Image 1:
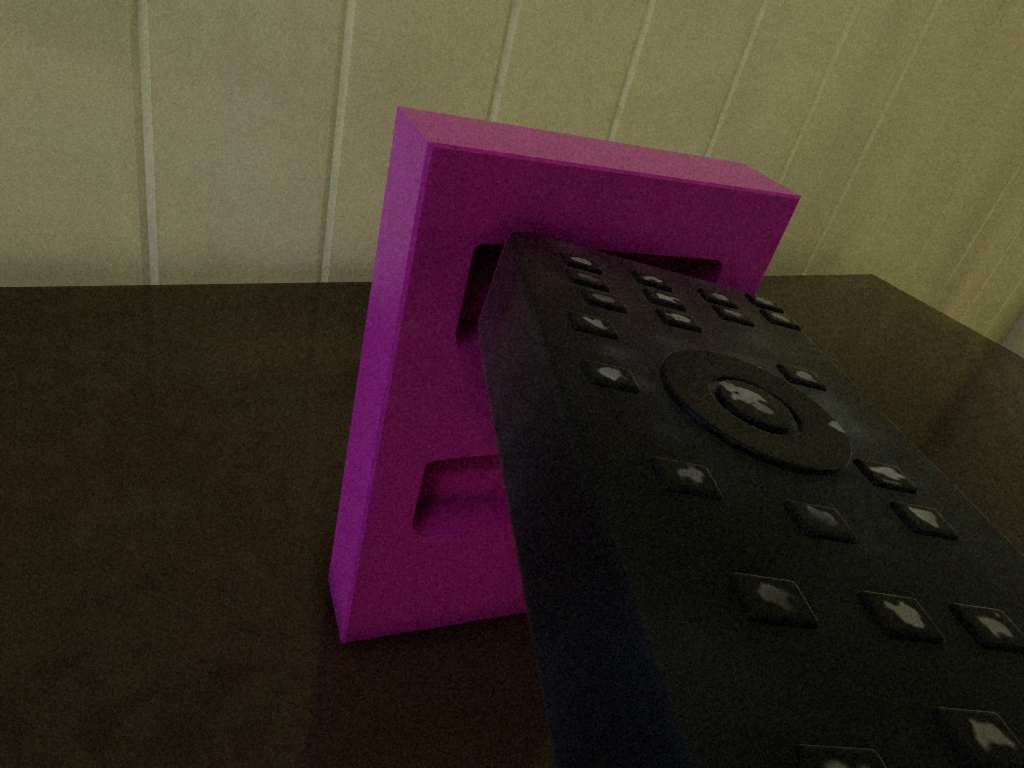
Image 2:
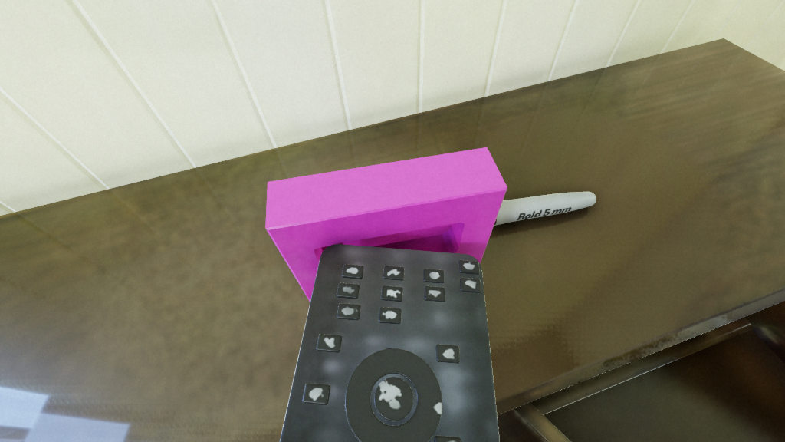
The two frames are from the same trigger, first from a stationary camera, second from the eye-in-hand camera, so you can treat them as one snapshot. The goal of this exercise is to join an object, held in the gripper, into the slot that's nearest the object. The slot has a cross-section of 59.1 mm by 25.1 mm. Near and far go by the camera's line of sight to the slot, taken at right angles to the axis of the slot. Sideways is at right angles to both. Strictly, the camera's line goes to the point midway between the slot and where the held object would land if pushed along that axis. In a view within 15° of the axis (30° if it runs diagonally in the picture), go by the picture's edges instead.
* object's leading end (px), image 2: [400, 262]
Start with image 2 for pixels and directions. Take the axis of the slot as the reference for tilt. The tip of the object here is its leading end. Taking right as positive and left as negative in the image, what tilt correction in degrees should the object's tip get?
-13.9°
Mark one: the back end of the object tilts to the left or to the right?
left
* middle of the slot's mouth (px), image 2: [391, 251]
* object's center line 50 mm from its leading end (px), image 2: [391, 406]
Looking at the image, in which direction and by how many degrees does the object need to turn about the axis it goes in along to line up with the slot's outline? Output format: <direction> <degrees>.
counterclockwise 4.9
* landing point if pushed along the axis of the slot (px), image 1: [606, 294]
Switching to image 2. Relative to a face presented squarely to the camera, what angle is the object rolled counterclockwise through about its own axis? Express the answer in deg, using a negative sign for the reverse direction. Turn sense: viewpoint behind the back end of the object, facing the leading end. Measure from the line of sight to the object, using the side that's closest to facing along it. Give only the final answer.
-2.1
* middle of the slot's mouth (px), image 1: [593, 305]
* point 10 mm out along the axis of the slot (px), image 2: [396, 272]
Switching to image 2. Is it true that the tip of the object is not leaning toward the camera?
Yes
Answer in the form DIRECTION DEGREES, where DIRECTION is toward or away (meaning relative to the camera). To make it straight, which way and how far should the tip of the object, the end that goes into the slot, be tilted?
toward 2.0
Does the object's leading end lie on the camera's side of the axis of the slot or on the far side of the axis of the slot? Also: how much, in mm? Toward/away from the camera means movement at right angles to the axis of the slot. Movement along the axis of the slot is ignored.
camera's side, 2.7 mm
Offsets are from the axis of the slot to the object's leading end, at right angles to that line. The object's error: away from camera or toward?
Toward the camera.
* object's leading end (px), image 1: [623, 311]
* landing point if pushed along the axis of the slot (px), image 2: [396, 246]
